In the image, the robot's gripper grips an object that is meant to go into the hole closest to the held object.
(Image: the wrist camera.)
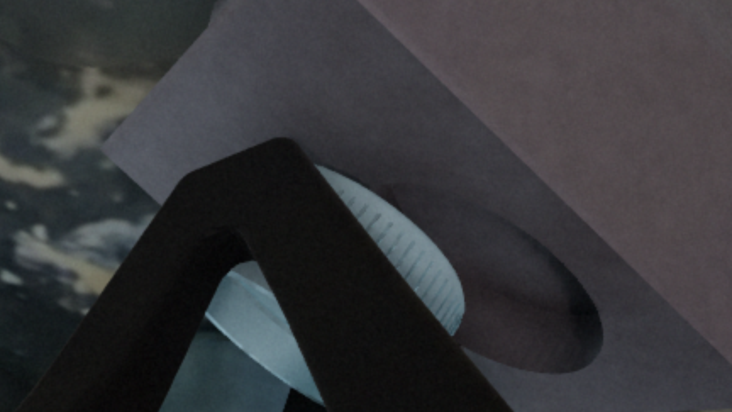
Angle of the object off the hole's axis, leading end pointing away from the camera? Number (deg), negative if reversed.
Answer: -5.4
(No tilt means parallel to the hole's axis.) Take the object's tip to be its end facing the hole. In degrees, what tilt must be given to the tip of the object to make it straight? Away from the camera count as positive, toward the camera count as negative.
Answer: +5.4°
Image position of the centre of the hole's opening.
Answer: [468, 282]
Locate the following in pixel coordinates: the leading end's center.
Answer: [359, 239]
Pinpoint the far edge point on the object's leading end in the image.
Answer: [341, 276]
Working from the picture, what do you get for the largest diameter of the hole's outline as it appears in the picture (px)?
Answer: 288 px
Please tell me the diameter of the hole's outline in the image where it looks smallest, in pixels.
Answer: 131 px
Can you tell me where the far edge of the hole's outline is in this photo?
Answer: [431, 327]
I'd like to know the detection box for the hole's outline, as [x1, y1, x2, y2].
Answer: [350, 184, 603, 373]
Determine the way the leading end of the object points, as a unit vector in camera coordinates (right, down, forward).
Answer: [0.58, -0.73, 0.37]
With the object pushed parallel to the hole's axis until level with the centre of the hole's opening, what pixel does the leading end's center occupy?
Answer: [376, 215]
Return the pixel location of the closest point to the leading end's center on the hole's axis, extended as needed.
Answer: [452, 308]
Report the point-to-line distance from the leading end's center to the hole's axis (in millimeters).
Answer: 13.7 mm
